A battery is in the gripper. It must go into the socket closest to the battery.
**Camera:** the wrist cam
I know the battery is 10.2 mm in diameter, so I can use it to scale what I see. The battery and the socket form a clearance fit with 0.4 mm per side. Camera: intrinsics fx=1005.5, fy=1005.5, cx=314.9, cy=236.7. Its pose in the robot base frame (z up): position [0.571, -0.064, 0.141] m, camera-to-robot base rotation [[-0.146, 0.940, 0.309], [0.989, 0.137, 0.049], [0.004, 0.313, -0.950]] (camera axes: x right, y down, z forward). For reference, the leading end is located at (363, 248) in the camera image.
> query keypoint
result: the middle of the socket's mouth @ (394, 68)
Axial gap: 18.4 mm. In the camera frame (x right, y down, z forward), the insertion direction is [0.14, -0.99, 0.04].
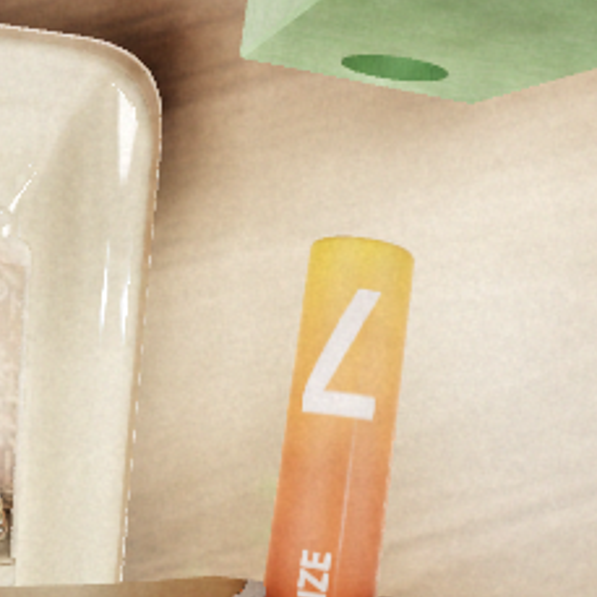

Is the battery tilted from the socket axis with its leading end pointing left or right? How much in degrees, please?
1 degree left

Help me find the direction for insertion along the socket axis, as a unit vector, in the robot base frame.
[-0.94, 0.00, -0.35]

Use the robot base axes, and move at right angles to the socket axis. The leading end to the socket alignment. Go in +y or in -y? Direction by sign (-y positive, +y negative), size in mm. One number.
-1.0

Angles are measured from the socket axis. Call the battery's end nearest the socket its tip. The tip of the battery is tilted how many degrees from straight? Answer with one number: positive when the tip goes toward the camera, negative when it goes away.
-12°

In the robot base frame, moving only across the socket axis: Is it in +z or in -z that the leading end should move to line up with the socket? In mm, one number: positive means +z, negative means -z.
-2.7

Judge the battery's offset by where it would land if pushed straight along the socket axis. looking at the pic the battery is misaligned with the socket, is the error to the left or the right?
to the left

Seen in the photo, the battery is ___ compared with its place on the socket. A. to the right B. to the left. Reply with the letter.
B

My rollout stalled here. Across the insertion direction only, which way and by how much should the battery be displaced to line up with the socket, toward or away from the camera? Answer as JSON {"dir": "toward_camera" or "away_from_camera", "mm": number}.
{"dir": "away_from_camera", "mm": 2.9}

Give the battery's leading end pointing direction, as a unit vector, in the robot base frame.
[-0.85, 0.01, -0.53]

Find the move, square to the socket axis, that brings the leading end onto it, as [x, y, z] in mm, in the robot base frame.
[1.0, 1.0, -2.7]
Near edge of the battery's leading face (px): (364, 235)
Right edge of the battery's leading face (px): (415, 255)
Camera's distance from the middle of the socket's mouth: 10.2 cm
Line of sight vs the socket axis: 78 degrees
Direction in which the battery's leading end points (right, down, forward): [0.13, -0.96, 0.24]
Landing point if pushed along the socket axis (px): (388, 61)
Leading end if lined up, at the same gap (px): (370, 250)
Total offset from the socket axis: 3.0 mm
